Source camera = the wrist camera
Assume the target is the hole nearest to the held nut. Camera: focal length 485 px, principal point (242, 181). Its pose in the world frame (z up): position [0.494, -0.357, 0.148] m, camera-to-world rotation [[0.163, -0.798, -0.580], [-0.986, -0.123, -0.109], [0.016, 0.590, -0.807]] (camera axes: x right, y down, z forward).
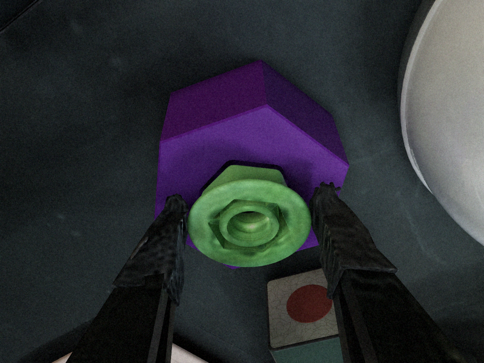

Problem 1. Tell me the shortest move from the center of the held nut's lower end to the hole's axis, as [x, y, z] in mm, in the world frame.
[-2.9, -0.4, 0.0]
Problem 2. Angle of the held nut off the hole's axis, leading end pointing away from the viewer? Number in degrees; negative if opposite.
-5
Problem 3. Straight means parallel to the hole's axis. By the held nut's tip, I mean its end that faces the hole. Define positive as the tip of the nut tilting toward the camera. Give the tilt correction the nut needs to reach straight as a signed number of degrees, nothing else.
-5
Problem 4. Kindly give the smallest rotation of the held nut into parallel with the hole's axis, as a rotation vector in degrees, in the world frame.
[-1, 5, 0]
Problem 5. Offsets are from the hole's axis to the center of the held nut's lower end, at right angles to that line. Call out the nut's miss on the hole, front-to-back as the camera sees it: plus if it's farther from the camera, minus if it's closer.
-3.0 mm
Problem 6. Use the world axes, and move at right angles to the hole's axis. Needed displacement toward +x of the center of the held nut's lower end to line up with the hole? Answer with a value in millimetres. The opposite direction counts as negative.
-2.9
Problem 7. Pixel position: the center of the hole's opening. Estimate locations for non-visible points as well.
(247, 198)
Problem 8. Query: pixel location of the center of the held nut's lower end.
(248, 196)
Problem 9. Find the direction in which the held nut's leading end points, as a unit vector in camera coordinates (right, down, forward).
[-0.02, -0.66, 0.75]
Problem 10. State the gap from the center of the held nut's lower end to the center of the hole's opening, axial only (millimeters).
3.1
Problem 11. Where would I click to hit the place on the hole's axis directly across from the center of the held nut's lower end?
(247, 204)
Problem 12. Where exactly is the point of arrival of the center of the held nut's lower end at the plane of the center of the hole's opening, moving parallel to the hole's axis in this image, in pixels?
(247, 190)
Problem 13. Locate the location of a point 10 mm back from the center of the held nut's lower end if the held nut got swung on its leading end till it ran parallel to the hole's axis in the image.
(248, 218)
